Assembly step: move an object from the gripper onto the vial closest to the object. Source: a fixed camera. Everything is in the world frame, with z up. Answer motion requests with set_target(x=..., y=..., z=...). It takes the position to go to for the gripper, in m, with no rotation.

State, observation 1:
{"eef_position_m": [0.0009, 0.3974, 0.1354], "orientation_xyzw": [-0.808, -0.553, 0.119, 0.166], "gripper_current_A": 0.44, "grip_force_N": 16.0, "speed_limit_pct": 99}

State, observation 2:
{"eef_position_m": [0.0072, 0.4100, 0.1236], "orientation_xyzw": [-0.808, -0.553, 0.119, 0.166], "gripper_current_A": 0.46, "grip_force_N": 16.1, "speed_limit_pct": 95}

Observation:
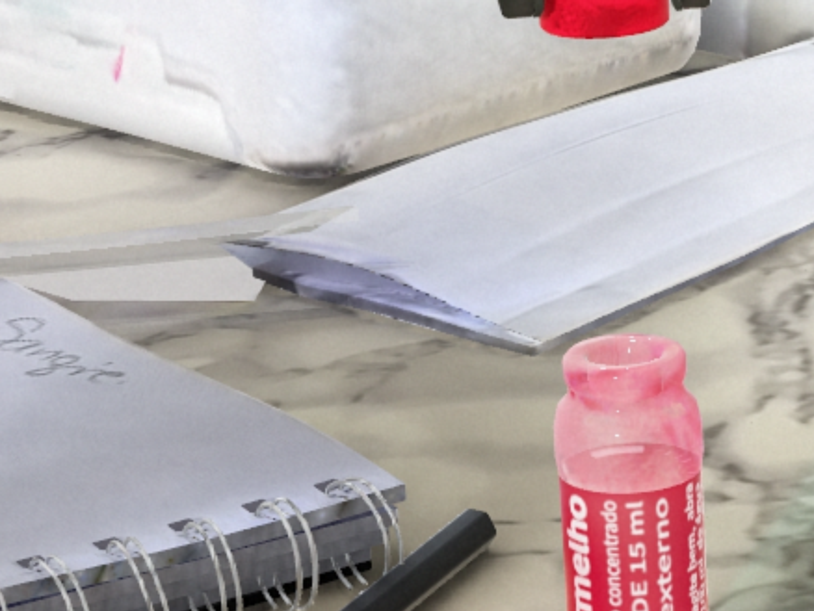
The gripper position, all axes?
[0.0072, 0.4100, 0.1236]
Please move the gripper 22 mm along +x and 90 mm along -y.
set_target(x=0.0292, y=0.3200, z=0.1236)
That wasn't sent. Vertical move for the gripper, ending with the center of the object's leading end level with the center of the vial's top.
set_target(x=0.0072, y=0.4100, z=0.0824)
